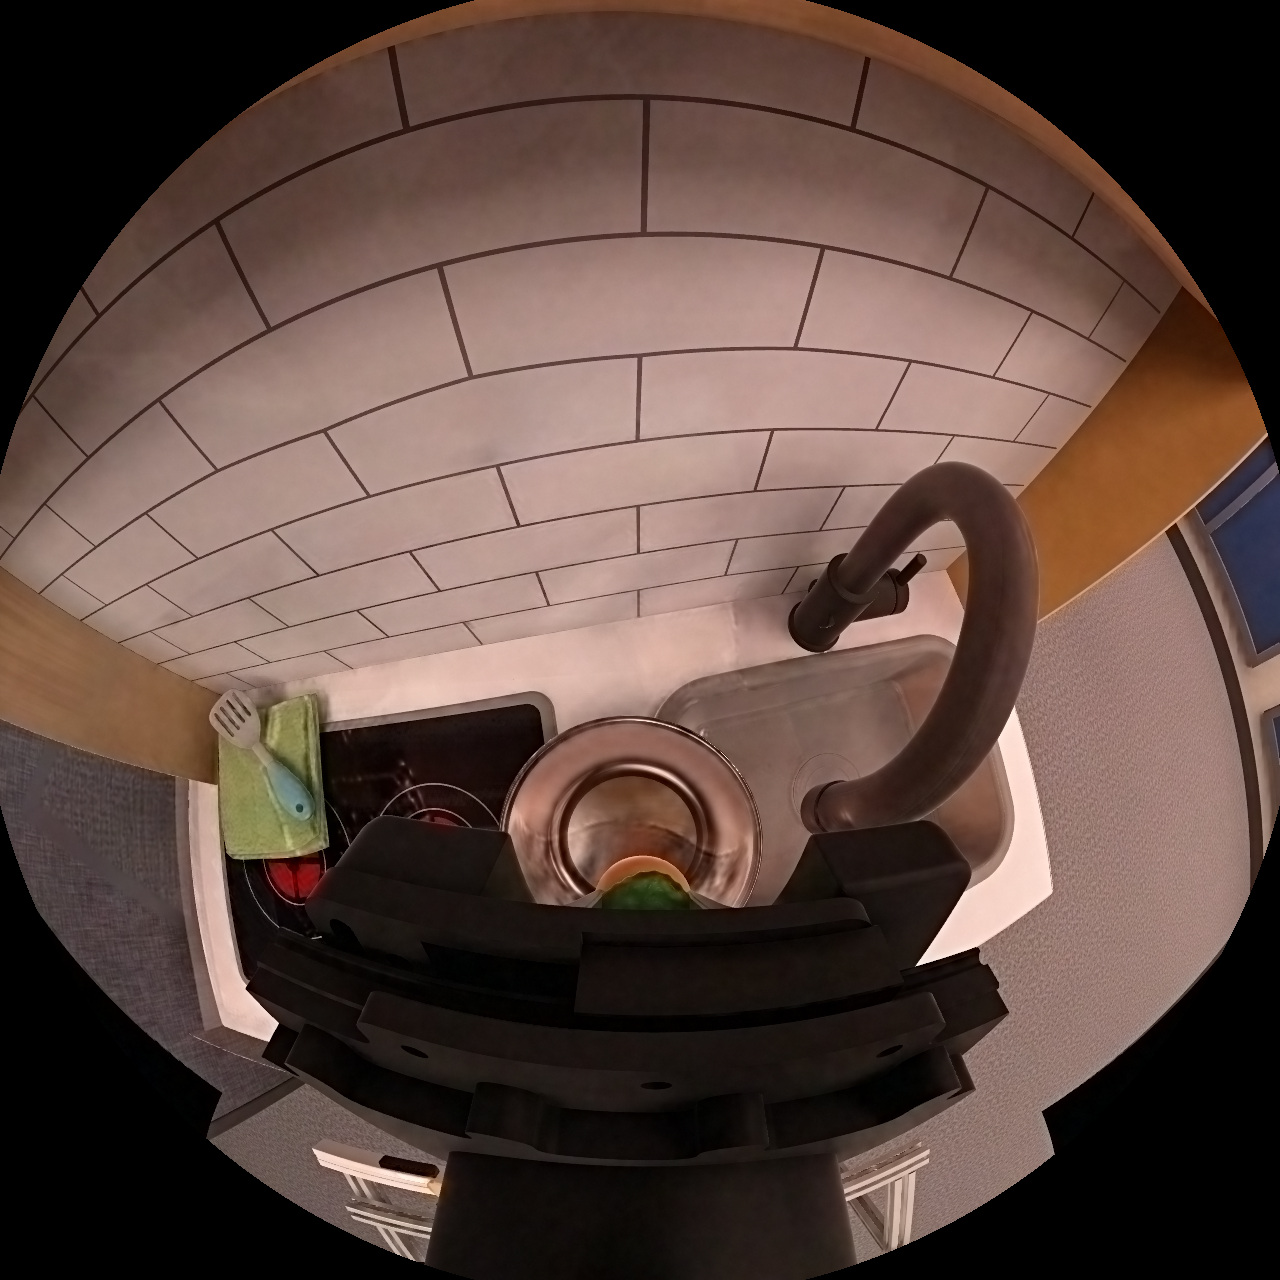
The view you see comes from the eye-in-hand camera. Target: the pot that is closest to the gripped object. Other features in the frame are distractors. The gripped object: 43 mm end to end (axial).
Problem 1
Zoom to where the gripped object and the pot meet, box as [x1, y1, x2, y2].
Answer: [440, 650, 970, 1180]
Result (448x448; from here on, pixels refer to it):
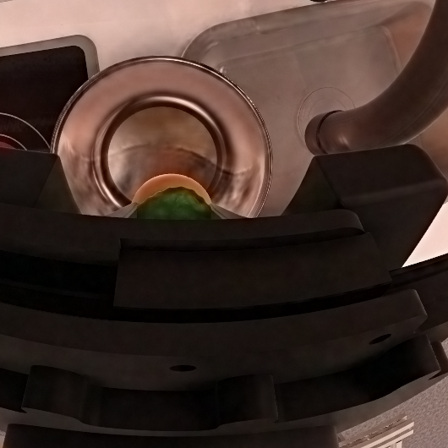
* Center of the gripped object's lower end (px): (171, 210)
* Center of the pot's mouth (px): (160, 163)
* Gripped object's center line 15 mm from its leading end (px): (171, 215)
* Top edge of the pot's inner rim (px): (160, 58)
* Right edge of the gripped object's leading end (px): (210, 209)
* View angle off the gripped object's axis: 9 deg
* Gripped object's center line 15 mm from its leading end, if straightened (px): (172, 216)
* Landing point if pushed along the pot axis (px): (170, 203)
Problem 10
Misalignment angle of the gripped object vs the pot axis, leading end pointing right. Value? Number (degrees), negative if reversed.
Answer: 1
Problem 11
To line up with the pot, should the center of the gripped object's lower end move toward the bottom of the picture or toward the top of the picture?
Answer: Up
